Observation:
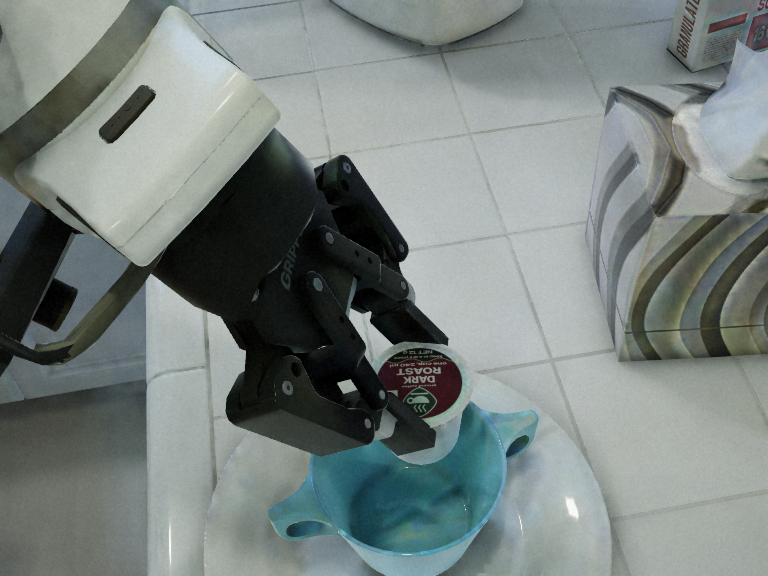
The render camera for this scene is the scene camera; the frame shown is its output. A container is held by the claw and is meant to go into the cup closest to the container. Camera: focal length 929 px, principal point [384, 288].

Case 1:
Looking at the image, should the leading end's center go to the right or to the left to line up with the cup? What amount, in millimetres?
left, 7.6 mm
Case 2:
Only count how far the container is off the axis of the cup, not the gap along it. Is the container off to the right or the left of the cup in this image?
The right
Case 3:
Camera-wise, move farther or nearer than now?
Nearer
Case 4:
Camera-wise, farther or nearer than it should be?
Farther
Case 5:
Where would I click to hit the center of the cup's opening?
[407, 462]
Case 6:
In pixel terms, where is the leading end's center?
[421, 435]
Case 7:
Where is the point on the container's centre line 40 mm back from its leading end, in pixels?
[419, 389]
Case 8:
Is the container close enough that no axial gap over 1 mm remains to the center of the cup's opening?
yes
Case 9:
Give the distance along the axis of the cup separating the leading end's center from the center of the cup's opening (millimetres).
0.8 mm
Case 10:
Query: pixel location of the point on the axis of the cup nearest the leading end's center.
[407, 461]
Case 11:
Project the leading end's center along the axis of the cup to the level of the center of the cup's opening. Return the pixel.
[421, 436]
